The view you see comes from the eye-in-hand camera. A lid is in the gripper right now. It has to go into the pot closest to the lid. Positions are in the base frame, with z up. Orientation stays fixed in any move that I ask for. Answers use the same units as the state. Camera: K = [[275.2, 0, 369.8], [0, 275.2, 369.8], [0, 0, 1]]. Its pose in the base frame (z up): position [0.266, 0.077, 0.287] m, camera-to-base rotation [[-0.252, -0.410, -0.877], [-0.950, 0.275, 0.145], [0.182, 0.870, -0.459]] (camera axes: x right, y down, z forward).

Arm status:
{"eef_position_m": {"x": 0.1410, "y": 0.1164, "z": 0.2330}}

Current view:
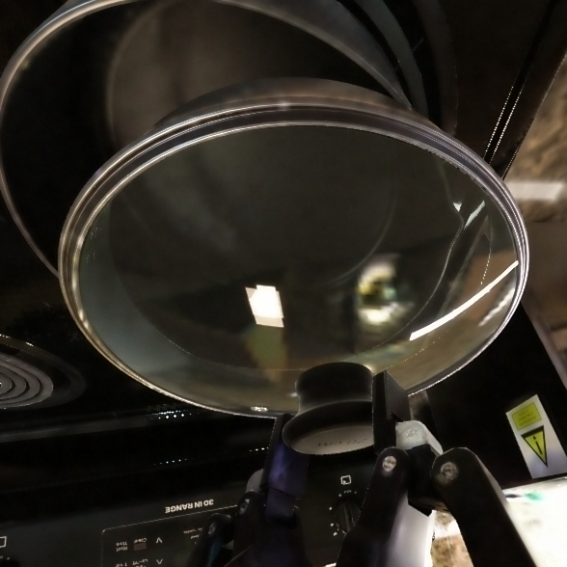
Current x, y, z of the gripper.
{"x": 0.1410, "y": 0.1164, "z": 0.2330}

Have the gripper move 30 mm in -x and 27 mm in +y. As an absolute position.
{"x": 0.1110, "y": 0.1434, "z": 0.2330}
